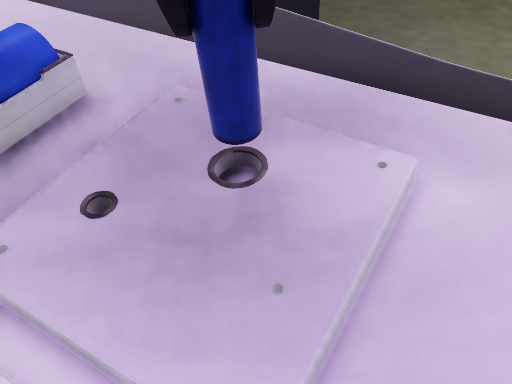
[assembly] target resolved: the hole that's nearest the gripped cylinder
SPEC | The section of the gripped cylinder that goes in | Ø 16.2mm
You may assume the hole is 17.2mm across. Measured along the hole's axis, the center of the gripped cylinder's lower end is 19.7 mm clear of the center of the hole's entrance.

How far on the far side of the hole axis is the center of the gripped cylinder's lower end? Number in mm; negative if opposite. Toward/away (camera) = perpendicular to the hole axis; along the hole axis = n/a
-4.0
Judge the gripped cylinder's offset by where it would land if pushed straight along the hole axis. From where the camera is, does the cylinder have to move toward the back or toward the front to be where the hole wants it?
back
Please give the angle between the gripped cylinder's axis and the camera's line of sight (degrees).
48°
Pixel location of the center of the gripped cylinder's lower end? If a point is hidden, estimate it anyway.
(237, 128)
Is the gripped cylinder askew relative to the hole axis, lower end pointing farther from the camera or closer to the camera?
Farther
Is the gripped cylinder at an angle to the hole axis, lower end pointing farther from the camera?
Yes
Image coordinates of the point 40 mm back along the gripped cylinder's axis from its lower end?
(221, 9)
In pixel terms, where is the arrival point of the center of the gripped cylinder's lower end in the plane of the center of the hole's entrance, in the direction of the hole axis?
(242, 173)
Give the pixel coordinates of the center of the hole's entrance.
(237, 165)
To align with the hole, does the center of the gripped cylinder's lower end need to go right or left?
Left
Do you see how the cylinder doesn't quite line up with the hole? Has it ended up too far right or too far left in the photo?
It's ended up too far right.
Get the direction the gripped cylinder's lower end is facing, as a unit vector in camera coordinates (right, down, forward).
[0.07, 0.64, 0.76]
